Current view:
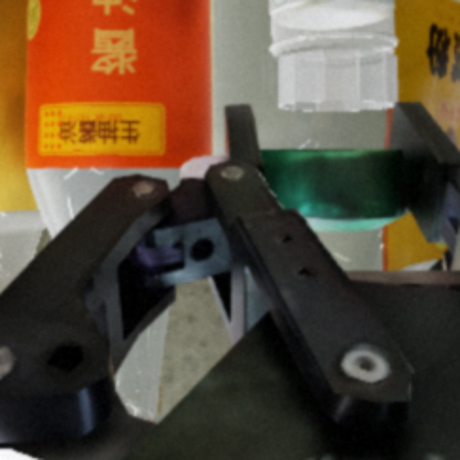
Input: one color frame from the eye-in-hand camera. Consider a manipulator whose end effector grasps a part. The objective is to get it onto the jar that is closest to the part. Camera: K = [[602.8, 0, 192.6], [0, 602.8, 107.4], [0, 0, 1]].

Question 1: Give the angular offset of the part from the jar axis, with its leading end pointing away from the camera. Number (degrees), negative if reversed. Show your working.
If it were straight, the part would be seen about 89° from end-on
It's seen about 91° from end-on
Its rear end leans 91 - 89 = 2° away from the camera, so its leading end points towards the camera
Answer: -2
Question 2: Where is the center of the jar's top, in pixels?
(335, 106)
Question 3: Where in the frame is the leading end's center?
(323, 149)
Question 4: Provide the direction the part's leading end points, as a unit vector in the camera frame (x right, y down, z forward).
[-0.01, -1.00, 0.06]
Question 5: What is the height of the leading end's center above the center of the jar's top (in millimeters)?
13.7
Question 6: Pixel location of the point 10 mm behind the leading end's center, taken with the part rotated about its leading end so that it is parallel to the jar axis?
(324, 187)
